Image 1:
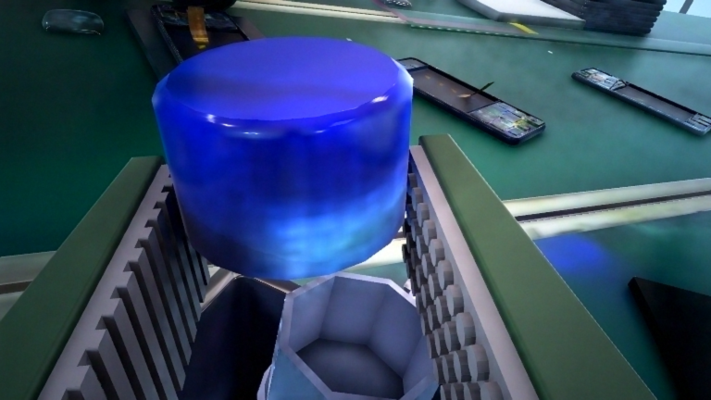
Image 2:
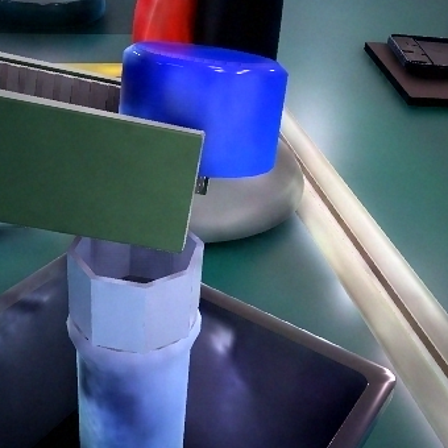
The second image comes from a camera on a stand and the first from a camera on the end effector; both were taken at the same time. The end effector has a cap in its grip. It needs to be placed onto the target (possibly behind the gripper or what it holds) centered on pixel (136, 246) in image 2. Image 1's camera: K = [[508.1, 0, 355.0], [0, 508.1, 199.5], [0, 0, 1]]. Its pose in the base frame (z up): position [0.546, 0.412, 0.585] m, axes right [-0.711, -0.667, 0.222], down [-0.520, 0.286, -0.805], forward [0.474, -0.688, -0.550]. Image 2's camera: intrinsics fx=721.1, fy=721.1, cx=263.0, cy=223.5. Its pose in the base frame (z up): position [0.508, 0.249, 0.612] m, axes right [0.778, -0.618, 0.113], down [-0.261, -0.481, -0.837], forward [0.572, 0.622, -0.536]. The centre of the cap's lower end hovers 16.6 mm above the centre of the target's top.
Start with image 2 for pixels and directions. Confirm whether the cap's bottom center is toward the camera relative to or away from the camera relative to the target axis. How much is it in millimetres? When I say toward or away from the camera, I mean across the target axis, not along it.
away, 12.3 mm
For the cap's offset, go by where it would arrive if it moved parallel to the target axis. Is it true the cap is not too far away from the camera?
No
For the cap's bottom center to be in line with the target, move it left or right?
left
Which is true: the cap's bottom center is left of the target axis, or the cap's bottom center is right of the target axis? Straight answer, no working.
right
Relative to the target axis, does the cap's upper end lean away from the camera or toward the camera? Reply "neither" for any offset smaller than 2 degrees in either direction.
away
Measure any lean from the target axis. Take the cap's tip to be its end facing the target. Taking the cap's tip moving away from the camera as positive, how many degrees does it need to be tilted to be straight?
13°
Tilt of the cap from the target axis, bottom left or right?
left
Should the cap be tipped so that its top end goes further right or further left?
left
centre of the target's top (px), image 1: (363, 331)
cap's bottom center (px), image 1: (296, 204)
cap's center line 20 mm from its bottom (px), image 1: (285, 82)
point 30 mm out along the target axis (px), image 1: (416, 180)
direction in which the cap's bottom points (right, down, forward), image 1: [0.01, 0.82, 0.57]
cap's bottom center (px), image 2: (196, 154)
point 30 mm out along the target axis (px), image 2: (139, 118)
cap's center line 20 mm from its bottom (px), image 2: (206, 61)
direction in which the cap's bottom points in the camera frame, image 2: [-0.14, 0.93, 0.33]
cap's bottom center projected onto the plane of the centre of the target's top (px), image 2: (191, 218)
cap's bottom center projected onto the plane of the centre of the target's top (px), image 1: (281, 280)
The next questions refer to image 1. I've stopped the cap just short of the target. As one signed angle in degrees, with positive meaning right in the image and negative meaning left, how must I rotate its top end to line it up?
13°
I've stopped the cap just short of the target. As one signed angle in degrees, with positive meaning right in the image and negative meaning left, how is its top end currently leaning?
-13°
